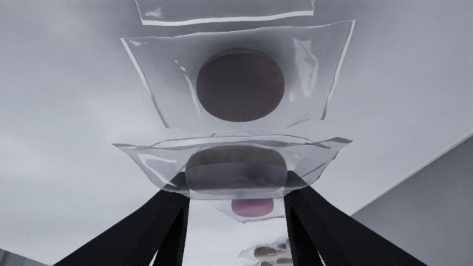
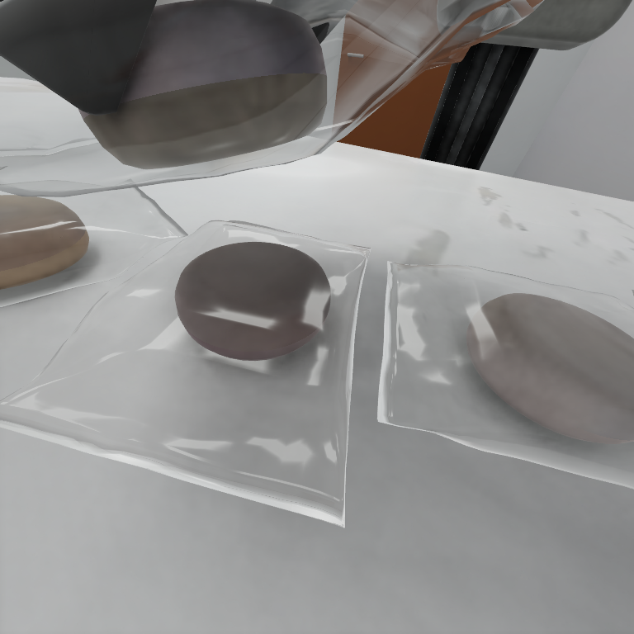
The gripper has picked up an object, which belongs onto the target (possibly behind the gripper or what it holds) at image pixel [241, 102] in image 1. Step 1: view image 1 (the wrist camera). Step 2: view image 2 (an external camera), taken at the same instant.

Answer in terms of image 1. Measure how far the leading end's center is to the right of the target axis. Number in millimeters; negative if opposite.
-3.3
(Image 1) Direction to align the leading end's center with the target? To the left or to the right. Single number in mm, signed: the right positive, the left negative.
3.3
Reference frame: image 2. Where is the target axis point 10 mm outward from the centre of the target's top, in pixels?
(253, 228)
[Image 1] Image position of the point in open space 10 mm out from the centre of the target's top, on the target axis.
(242, 120)
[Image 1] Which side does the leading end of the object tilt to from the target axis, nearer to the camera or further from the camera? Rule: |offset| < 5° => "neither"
nearer
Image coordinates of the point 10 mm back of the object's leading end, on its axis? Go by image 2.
(210, 97)
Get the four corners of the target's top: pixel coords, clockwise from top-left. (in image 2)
(88, 300), (214, 214), (359, 244), (335, 362)
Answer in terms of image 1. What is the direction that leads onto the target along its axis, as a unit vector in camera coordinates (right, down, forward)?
[-0.02, -0.83, 0.56]
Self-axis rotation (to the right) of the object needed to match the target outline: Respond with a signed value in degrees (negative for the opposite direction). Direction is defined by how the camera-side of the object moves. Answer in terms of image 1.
-2
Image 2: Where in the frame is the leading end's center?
(230, 160)
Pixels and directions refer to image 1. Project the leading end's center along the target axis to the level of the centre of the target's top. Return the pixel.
(234, 111)
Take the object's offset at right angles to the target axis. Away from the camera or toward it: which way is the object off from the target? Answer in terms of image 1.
away
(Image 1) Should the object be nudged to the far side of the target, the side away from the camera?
No
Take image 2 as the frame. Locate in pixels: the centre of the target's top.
(256, 265)
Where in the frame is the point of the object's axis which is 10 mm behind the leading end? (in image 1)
(235, 175)
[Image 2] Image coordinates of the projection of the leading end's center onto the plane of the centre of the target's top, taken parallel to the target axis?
(241, 255)
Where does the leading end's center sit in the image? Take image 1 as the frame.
(235, 151)
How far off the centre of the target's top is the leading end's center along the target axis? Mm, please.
22.0 mm
